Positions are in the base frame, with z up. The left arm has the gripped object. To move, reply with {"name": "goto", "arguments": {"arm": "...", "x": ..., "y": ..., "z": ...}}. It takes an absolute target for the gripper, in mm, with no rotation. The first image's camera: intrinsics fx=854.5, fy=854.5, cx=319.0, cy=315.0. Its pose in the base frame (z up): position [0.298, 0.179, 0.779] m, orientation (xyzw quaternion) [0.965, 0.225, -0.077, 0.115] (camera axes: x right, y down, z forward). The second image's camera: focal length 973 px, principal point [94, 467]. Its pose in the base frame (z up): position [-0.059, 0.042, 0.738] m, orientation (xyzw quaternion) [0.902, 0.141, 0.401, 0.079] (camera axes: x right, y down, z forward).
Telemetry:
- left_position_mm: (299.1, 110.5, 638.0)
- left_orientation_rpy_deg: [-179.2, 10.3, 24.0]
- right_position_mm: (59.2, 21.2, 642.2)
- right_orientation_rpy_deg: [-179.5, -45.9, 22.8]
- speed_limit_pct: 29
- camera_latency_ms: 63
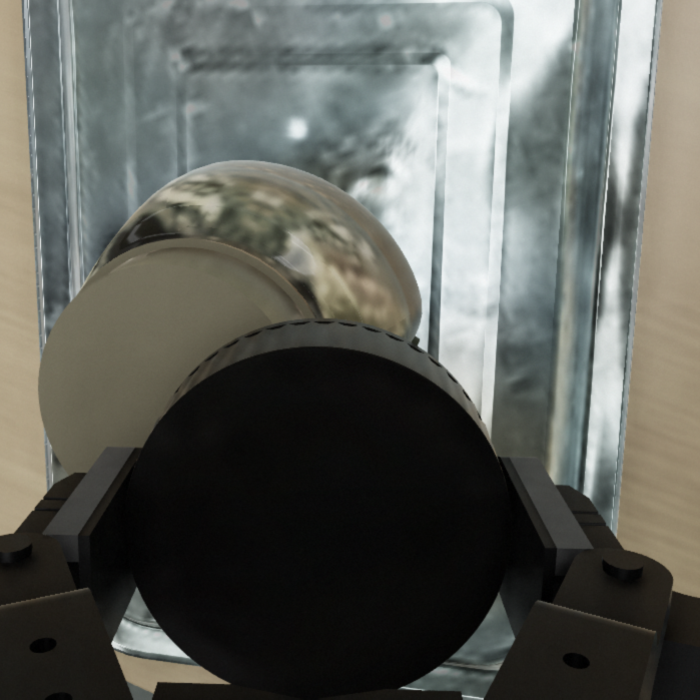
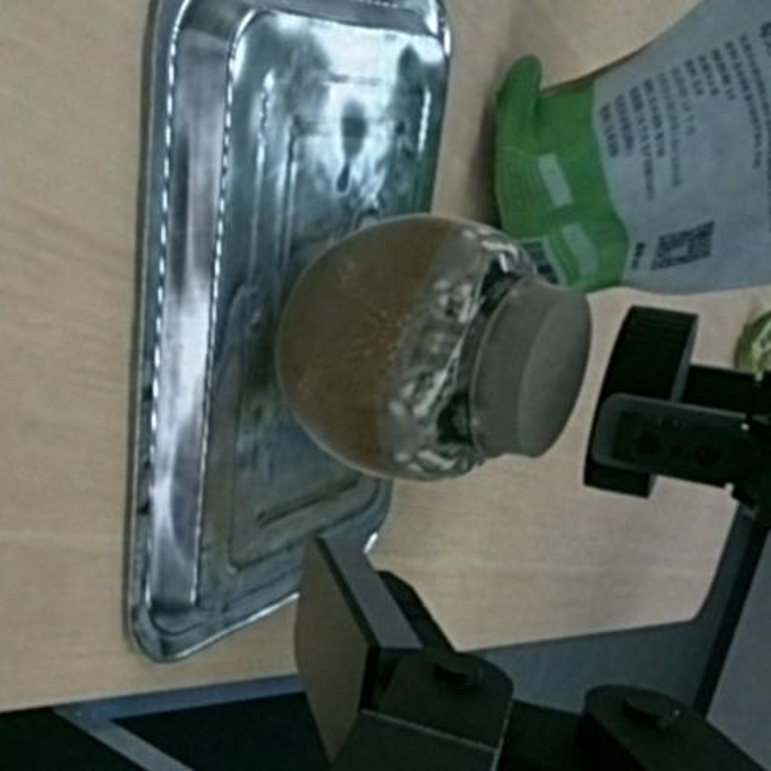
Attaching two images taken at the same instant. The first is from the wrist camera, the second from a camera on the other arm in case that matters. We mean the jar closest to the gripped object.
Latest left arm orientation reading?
[-179.2, 10.3, 24.0]
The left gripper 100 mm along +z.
{"name": "goto", "arguments": {"arm": "left", "x": 299.1, "y": 110.5, "z": 738.0}}
